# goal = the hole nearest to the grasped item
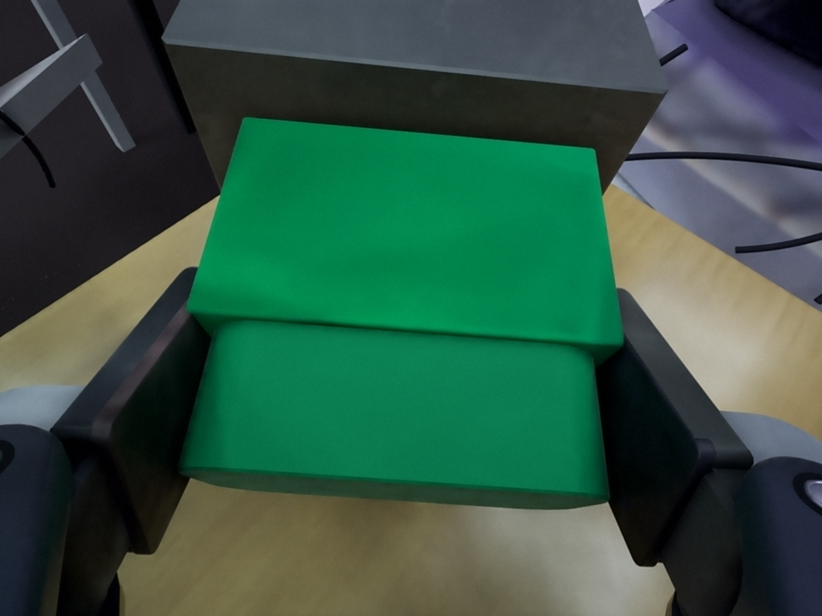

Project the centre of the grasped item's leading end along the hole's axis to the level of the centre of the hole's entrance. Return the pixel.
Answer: (417, 142)
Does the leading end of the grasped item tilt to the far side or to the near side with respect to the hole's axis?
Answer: Near side
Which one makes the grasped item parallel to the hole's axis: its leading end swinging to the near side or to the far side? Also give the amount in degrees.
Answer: Far side, 3 deg
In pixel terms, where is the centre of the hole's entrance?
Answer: (401, 185)
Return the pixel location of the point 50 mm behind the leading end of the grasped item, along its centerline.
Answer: (398, 438)
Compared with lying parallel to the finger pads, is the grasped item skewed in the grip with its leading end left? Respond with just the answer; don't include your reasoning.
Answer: No
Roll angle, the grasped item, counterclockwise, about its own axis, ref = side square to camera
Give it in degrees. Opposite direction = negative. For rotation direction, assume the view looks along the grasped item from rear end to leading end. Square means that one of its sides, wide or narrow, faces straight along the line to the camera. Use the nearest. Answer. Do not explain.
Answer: -1
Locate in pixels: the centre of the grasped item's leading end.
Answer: (415, 190)
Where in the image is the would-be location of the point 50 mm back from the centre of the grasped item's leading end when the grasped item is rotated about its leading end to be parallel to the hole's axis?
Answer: (402, 434)
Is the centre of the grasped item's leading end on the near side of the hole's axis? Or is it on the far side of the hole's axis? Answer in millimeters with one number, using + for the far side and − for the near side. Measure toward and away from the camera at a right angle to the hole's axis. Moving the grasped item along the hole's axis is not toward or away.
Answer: -13.8
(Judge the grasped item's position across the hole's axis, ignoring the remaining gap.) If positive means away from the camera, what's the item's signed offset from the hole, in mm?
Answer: -13.8 mm
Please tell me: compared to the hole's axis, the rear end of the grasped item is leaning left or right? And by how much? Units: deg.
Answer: Left, 1 deg
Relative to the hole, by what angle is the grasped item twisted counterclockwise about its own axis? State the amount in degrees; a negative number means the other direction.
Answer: +1
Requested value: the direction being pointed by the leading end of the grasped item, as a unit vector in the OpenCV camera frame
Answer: [0.06, -0.89, 0.45]
